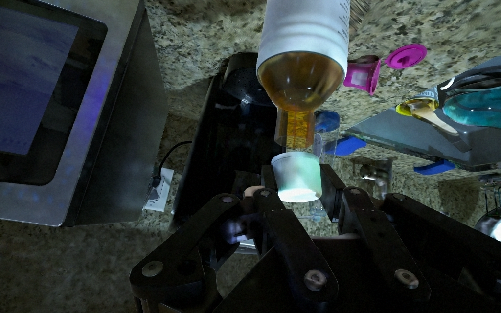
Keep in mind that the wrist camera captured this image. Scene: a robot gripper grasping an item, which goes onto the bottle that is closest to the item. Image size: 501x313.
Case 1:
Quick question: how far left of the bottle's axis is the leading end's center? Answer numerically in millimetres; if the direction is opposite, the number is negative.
-2.3
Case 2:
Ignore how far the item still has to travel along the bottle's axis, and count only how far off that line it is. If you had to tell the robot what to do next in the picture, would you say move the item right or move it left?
I'd say move it left.
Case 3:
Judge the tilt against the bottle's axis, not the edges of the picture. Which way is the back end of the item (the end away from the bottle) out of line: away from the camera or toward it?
Toward it
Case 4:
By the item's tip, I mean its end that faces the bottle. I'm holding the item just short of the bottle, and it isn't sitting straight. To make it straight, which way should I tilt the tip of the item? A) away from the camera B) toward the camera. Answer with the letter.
B
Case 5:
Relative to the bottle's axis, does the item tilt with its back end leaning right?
Yes
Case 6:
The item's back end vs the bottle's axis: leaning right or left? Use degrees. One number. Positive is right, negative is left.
7
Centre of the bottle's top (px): [293, 142]
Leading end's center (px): [294, 161]
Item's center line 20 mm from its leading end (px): [295, 189]
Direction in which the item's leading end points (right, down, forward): [0.04, -0.91, 0.42]
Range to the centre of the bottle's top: 17.3 cm
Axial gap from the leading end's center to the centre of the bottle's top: 13.4 mm
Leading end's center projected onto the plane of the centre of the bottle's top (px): [296, 142]
